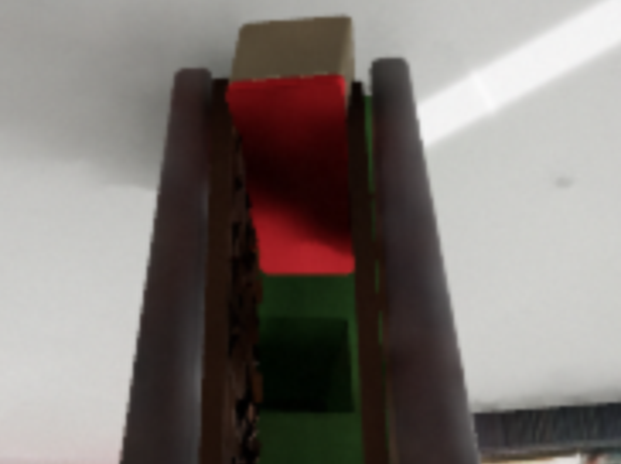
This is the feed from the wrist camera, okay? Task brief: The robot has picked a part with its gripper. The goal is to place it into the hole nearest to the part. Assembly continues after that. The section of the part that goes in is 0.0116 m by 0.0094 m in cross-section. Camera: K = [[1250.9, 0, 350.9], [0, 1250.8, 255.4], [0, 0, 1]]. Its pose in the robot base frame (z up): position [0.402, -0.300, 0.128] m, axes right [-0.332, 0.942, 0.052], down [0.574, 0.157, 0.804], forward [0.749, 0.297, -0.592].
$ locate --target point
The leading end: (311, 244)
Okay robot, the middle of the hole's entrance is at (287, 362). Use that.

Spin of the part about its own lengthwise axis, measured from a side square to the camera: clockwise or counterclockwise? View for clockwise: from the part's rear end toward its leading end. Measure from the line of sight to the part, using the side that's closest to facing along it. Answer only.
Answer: clockwise
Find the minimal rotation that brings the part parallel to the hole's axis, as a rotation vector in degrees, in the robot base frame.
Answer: [0, -1, -12]
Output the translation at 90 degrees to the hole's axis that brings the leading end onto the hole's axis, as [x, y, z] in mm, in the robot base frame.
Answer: [0.4, -1.9, 10.1]
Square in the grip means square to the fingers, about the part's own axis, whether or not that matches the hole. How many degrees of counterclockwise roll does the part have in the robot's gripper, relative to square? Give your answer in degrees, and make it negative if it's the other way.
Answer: -8
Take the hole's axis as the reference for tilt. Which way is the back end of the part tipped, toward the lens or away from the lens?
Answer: Toward the lens
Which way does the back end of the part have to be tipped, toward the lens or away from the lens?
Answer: Away from the lens
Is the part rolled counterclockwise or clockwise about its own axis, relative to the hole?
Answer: clockwise
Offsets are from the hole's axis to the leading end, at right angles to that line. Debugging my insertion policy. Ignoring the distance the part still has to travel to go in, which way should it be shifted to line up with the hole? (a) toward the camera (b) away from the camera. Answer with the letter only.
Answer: a
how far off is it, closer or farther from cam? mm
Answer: farther, 10.3 mm
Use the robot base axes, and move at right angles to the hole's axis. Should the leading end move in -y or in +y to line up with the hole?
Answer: -y
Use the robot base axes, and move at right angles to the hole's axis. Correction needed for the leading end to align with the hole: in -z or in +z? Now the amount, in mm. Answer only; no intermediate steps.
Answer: +z, 10.1 mm
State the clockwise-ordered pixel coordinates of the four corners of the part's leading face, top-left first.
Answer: (271, 211), (360, 216), (353, 279), (261, 274)
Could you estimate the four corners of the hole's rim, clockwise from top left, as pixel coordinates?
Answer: (222, 313), (348, 318), (354, 413), (221, 409)
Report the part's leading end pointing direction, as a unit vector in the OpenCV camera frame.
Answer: [0.05, 0.57, 0.82]
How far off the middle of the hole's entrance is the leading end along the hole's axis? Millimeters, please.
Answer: 10.9 mm
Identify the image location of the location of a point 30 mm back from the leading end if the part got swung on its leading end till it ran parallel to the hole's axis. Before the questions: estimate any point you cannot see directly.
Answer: (348, 69)
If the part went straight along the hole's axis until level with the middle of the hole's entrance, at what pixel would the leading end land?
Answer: (300, 296)
